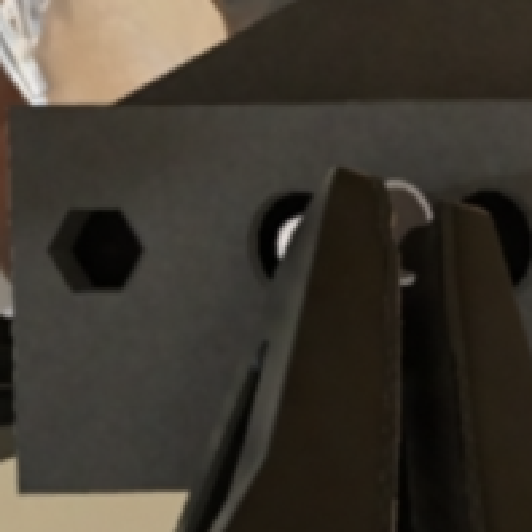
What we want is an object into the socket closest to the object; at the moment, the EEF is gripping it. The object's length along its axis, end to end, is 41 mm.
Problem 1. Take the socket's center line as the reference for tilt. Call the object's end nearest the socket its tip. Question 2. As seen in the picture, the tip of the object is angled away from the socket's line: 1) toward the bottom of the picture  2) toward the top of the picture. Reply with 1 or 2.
1
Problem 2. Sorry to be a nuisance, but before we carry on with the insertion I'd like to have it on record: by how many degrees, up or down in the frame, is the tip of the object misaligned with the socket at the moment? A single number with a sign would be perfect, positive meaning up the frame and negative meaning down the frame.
-2°
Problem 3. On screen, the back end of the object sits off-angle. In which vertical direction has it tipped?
Up
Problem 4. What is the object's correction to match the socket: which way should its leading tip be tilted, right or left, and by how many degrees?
Right, 15 degrees
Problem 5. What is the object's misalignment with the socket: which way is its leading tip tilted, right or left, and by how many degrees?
Left, 15 degrees
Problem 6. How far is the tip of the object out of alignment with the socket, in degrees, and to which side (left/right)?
15 degrees, left
